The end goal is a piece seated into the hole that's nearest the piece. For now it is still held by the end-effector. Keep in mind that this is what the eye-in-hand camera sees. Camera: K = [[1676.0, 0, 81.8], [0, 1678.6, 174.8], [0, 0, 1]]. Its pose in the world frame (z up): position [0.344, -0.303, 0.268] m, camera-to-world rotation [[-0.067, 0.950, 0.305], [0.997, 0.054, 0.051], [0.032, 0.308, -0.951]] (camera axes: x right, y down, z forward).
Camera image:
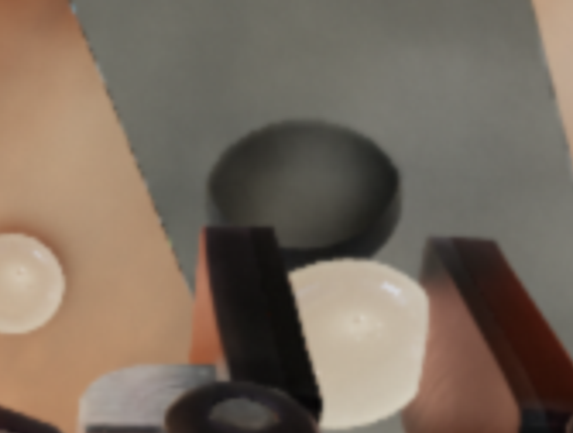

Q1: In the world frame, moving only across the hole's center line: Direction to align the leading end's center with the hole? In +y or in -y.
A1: -y
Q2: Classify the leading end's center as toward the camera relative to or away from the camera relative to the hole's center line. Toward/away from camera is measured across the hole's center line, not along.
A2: toward
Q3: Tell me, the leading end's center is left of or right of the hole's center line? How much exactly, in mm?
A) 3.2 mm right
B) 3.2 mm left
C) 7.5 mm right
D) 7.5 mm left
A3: A
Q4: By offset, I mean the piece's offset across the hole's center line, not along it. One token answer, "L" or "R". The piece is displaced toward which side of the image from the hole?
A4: R
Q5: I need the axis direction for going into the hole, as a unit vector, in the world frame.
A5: [-0.28, 0.12, -0.95]
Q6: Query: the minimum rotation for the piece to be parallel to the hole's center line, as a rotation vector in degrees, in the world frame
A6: [6, -4, -2]
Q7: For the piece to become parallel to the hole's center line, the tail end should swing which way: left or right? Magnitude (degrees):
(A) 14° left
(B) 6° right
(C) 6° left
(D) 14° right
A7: C
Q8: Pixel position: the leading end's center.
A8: (335, 316)
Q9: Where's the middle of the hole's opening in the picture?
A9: (302, 202)
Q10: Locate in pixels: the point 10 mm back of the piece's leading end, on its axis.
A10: (348, 386)
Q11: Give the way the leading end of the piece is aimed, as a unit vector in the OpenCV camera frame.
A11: [-0.01, -0.62, 0.79]
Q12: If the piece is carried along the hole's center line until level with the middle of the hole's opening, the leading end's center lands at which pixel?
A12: (330, 185)
